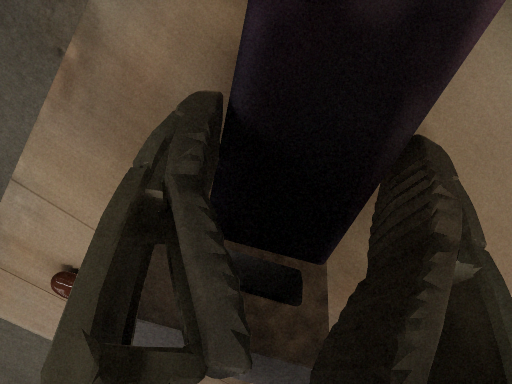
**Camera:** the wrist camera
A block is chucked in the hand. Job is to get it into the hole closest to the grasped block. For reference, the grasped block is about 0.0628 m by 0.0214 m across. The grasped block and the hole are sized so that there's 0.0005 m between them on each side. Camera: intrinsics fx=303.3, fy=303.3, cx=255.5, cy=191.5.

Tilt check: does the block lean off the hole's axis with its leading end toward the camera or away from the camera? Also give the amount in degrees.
Away, 1°

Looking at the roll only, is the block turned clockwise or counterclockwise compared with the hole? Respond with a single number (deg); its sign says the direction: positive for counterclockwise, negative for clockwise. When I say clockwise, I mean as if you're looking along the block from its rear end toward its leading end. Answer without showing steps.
1

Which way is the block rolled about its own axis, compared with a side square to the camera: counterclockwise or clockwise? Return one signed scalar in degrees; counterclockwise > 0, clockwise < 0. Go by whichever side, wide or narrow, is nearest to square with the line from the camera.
11

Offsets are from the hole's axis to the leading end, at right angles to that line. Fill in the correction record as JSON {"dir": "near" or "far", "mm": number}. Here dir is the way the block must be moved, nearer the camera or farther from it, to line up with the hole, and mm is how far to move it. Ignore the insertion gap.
{"dir": "near", "mm": 14}

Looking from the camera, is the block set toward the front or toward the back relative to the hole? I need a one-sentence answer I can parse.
It is set toward the back.

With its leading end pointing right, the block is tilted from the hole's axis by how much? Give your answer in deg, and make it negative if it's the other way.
0
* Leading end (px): [265, 236]
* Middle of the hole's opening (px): [243, 271]
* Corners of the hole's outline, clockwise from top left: [191, 238], [303, 270], [301, 308], [176, 273]
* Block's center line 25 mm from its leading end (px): [279, 203]
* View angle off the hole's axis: 36°
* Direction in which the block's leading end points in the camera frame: [-0.24, 0.71, 0.66]
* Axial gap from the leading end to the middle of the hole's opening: 15 mm
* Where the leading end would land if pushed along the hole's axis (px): [258, 254]
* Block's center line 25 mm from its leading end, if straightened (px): [280, 203]
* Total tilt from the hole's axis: 1°
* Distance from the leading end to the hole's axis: 15 mm
